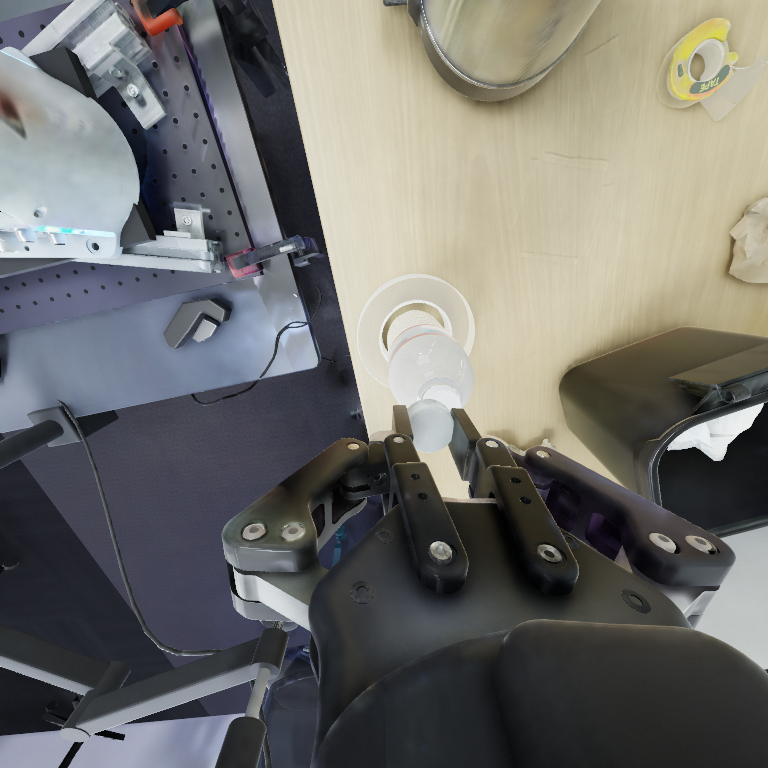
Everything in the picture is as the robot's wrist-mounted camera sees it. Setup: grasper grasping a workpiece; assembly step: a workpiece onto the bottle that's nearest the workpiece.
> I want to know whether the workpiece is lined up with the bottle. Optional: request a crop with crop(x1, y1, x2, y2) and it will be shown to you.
crop(370, 360, 490, 480)
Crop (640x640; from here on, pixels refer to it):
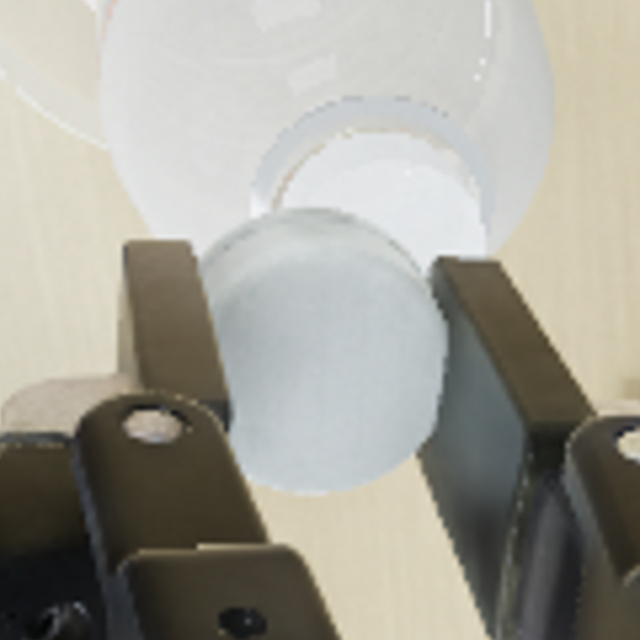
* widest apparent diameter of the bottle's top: 199 px
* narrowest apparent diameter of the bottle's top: 174 px
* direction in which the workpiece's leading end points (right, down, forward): [-0.01, -0.27, 0.96]
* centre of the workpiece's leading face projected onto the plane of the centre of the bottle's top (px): (288, 276)
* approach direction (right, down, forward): [0.00, -0.37, 0.93]
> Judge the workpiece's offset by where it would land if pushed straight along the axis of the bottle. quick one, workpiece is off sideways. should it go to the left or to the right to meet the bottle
to the right
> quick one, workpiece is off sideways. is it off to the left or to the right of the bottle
to the left
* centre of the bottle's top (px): (387, 252)
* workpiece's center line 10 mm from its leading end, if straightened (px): (316, 380)
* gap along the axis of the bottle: 1.29 cm
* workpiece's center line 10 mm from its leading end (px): (317, 370)
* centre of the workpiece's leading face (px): (303, 331)
